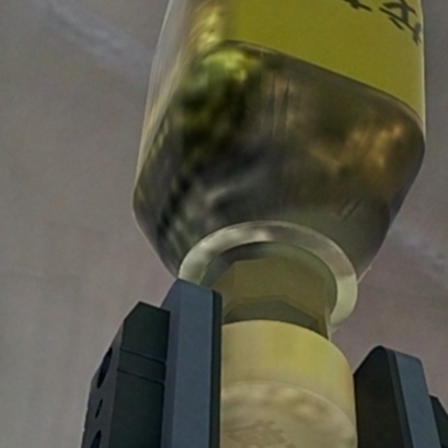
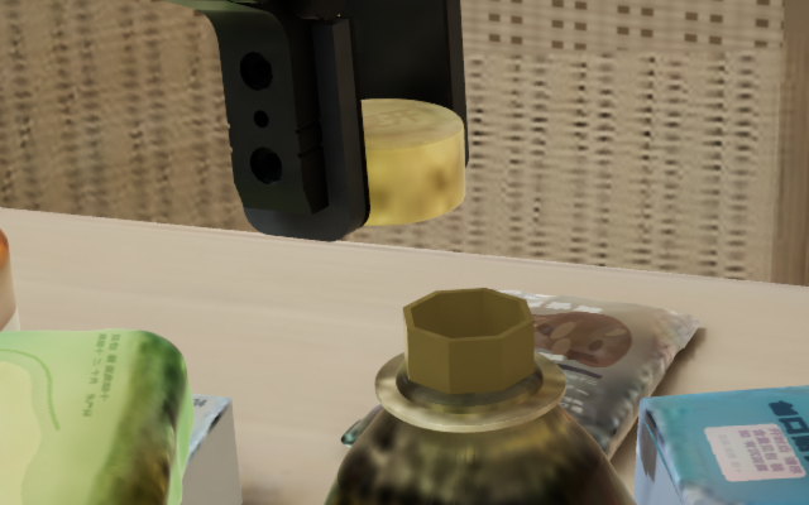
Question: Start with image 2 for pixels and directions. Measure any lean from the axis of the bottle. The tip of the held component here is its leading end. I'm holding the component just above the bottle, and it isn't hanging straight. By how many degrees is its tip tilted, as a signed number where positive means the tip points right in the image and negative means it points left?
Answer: -1.8°
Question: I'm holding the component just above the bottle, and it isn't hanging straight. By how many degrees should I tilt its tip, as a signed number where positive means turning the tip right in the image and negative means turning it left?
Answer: 1.8°
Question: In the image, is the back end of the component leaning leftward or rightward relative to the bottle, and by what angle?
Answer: Rightward, 1.8°
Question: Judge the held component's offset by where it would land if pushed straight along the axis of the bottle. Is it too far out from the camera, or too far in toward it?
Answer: Too far out from the camera, 1 mm.
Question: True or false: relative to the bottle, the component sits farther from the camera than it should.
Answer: True
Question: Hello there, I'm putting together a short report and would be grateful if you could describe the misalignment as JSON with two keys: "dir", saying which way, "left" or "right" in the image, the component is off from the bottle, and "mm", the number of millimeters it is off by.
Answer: {"dir": "left", "mm": 15}
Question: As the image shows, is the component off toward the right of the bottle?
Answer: No
